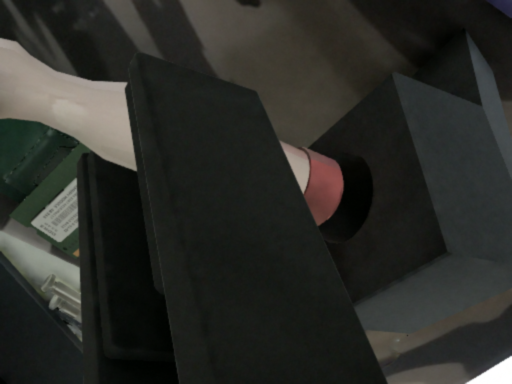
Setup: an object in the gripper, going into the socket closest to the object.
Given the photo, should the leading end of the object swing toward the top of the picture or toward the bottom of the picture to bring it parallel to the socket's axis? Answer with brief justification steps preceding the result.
Leading end at (325, 194)
50 mm back along its center line: (91, 111)
If it were straight, that would be at (90, 140)
The difference has a component of 28.7 px toward the top of the picture
At about 5.99 px/mm, that's 28.7 / 5.99 = 4.8 mm
Its tail end leans asin(4.8 / 50) = 6° that way, so its leading end points toward the bottom of the picture
So: up
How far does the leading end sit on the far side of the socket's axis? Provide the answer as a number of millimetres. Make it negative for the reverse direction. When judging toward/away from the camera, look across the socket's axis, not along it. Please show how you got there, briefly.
Leading end at (325, 194), socket at (340, 197)
Gap along the axis ≈ 3.8 mm
Pushed straight in, it lands at (339, 197)
Its miss has a component of 0.7 px further from the camera
Scale that way ≈ 3.05 px/mm
Offset = 0.7 / 3.05 = 0.2 mm
So: 0.2
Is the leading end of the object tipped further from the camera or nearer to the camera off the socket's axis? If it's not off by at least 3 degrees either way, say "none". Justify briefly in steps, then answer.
If it were straight, the object would be seen about 52° from end-on
It's seen about 57° from end-on
Its tail end leans 57 - 52 = 5° further from the camera, so its leading end points nearer to the camera
So: nearer
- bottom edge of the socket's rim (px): (329, 242)
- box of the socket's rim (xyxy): [310, 151, 373, 243]
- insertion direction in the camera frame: [0.83, 0.18, 0.53]
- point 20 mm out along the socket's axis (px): (261, 178)
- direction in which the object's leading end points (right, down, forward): [0.85, 0.28, 0.45]
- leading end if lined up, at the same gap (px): (325, 193)
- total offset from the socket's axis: 0.3 mm
